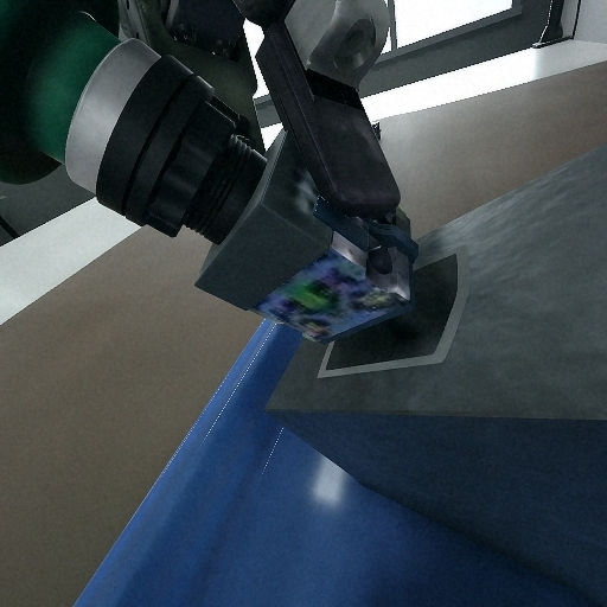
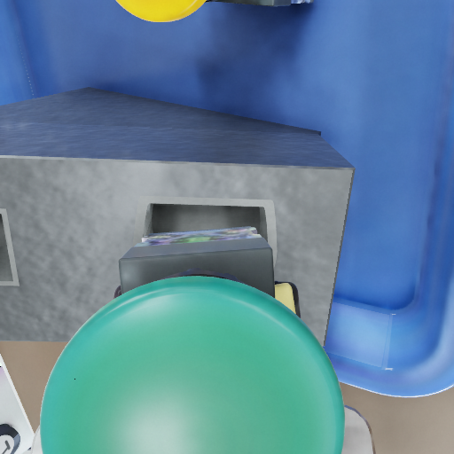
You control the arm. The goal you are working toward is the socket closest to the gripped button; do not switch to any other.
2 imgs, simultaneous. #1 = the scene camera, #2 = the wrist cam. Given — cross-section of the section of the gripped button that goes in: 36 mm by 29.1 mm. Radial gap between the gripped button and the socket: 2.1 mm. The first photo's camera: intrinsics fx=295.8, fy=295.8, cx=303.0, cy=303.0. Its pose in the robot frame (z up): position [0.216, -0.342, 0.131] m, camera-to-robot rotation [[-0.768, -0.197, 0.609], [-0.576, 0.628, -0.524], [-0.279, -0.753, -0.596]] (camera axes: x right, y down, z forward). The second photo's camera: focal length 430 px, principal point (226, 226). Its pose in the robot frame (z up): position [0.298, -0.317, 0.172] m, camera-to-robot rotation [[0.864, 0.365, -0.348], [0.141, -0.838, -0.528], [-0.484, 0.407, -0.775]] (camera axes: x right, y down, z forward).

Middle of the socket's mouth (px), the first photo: (387, 315)
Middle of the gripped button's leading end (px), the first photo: (365, 285)
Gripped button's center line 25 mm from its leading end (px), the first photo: (291, 236)
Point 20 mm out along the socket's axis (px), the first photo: (339, 266)
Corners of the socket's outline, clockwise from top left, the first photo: (355, 294), (465, 249), (445, 352), (319, 371)
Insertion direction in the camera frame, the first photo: [0.70, 0.65, 0.29]
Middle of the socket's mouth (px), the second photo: (205, 253)
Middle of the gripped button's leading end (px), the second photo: (203, 276)
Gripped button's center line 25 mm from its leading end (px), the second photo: (202, 302)
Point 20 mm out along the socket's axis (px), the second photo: (204, 287)
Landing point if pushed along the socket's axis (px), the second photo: (204, 259)
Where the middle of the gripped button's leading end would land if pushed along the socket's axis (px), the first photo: (389, 309)
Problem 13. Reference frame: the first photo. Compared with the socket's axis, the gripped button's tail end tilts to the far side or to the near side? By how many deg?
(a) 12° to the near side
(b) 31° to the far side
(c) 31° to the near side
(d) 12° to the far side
a
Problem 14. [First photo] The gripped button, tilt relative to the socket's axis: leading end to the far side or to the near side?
Far side
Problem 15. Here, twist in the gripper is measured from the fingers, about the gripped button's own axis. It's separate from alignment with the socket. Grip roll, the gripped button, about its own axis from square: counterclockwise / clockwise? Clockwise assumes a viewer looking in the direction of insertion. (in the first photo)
Counterclockwise
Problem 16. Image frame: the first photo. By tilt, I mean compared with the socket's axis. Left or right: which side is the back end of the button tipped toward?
Left
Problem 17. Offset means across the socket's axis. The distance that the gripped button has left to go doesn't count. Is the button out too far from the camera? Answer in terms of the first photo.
Yes
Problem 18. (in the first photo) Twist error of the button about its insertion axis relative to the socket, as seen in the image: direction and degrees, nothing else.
counterclockwise 6°
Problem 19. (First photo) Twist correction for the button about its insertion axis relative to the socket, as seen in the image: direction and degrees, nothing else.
clockwise 6°
